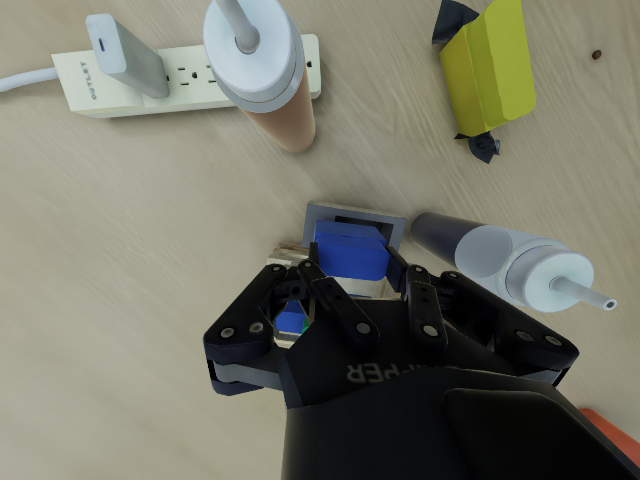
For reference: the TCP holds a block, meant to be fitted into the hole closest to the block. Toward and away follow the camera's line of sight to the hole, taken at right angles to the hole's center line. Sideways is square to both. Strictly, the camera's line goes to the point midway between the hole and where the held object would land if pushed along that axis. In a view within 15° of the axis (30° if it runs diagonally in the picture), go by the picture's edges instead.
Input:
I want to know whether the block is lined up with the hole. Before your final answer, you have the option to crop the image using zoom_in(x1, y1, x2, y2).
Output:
zoom_in(270, 140, 460, 330)
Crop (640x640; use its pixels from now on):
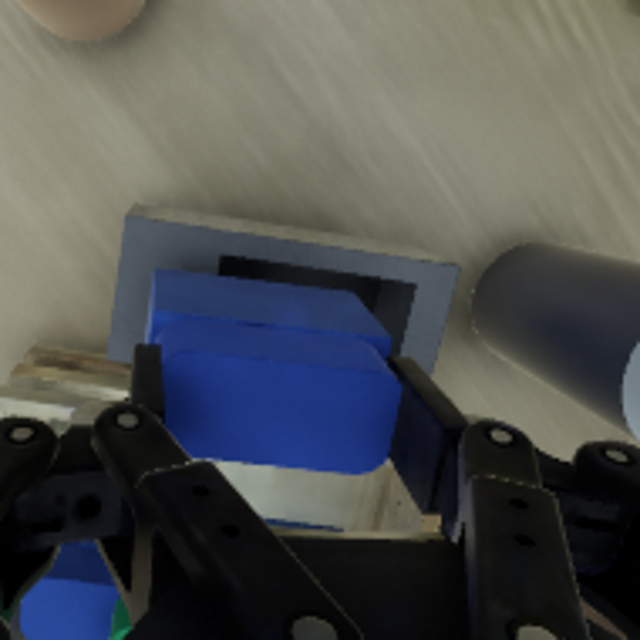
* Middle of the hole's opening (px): (309, 316)
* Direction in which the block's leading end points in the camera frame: [-0.01, -0.38, 0.93]
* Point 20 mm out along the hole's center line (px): (322, 332)
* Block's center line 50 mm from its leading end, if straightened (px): (266, 377)
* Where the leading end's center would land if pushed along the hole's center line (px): (244, 321)

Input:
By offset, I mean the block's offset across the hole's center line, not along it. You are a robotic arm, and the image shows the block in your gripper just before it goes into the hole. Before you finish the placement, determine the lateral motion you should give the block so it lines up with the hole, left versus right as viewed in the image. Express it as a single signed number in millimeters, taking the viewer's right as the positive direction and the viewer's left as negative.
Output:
+18.7 mm

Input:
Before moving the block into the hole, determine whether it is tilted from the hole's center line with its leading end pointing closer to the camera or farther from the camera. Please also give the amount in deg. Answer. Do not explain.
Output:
Closer, 6.6 degrees

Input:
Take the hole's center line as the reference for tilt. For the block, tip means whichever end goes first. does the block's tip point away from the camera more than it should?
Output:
no
